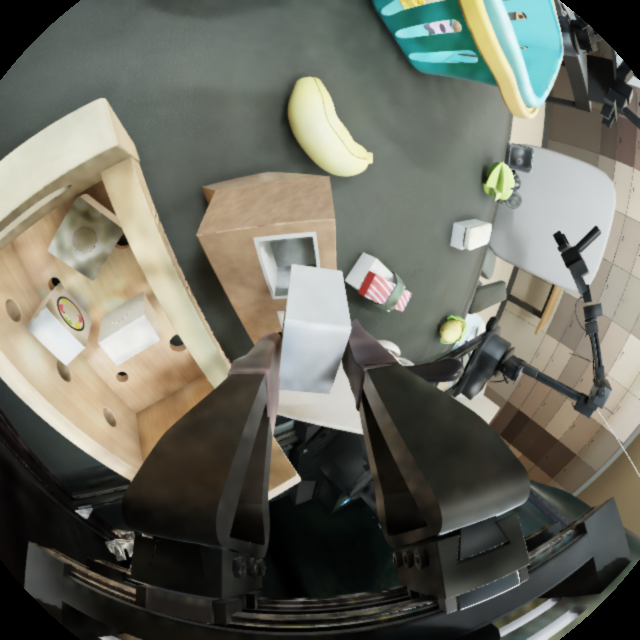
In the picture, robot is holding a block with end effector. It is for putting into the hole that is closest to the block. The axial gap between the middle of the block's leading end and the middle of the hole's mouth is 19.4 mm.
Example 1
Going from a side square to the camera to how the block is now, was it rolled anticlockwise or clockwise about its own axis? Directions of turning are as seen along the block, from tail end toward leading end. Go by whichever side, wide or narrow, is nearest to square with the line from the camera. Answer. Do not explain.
clockwise

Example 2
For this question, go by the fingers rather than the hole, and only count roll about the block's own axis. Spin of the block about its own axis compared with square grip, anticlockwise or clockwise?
clockwise

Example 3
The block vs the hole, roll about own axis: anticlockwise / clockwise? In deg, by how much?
14° clockwise

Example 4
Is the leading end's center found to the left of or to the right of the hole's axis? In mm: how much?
9.1 mm right

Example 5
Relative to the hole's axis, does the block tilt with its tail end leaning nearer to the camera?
yes

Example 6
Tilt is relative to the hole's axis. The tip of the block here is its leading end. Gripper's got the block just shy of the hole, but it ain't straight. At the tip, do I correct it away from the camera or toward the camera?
Toward

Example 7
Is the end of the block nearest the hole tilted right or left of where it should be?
right

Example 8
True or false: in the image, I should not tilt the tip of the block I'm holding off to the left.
False
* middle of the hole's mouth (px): x=291, y=269
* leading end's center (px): x=310, y=301
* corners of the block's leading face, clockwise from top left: x=291, y=262, x=342, y=269, x=325, y=333, x=283, y=328
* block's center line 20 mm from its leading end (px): x=310, y=331
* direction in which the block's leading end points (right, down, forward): [-0.02, -0.65, 0.76]
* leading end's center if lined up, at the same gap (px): x=290, y=301
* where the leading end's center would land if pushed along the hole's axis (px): x=309, y=269
